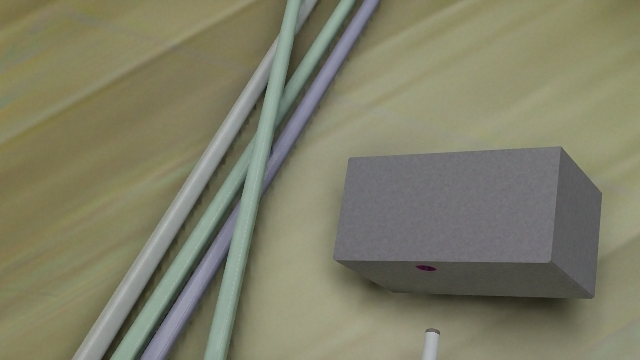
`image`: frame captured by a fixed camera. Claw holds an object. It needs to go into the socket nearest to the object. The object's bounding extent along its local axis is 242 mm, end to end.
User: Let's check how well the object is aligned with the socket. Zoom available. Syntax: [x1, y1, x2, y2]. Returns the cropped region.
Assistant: [390, 230, 500, 340]
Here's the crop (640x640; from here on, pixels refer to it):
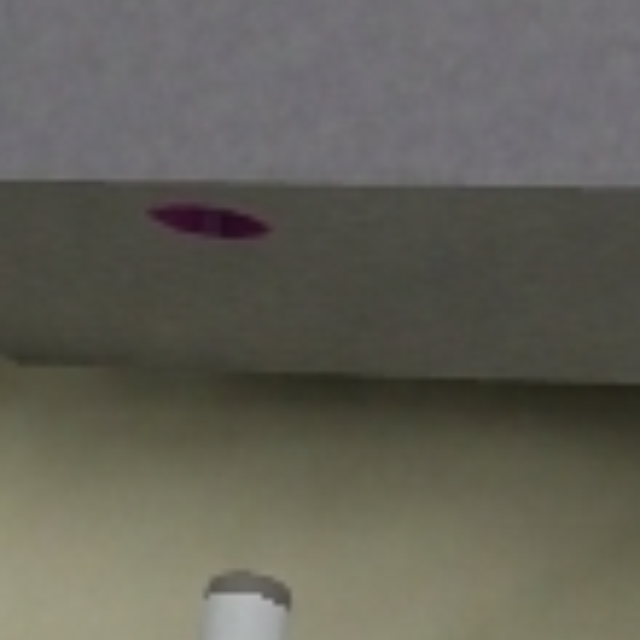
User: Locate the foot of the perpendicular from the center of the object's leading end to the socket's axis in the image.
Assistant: (164, 573)
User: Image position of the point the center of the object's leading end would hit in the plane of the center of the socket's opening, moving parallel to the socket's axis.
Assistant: (293, 232)
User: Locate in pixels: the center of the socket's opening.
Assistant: (209, 221)
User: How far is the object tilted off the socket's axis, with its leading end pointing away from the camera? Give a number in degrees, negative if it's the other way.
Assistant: 10.5
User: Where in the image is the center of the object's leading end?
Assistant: (250, 585)
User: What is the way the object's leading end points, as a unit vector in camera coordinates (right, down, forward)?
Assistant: [0.17, -0.86, 0.47]
